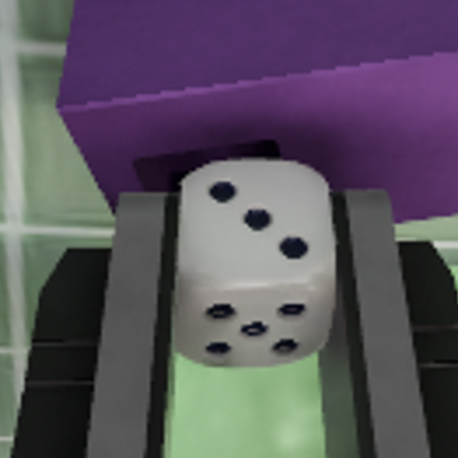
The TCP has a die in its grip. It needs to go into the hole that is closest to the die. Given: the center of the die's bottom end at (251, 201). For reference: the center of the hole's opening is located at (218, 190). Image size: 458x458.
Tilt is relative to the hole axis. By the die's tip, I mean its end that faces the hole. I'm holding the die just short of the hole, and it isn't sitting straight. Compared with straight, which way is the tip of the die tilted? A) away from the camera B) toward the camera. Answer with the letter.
A

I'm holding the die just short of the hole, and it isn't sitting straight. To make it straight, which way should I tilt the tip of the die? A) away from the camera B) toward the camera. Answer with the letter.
B

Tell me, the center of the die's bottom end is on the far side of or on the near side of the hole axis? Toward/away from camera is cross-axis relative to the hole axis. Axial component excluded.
Near side

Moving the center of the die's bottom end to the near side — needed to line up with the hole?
No

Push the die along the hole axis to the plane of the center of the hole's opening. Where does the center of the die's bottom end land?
(250, 169)

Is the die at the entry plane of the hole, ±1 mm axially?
No

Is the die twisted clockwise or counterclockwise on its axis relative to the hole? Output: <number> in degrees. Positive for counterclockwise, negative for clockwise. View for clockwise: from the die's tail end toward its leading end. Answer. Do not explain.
-14

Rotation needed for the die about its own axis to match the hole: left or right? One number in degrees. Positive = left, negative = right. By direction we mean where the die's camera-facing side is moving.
14

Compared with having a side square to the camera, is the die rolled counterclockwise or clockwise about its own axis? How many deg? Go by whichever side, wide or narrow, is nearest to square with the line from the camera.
Clockwise, 4°

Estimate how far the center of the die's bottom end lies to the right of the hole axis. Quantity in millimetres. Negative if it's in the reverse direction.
4

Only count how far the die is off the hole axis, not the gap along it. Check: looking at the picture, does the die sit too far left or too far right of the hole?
Too far right
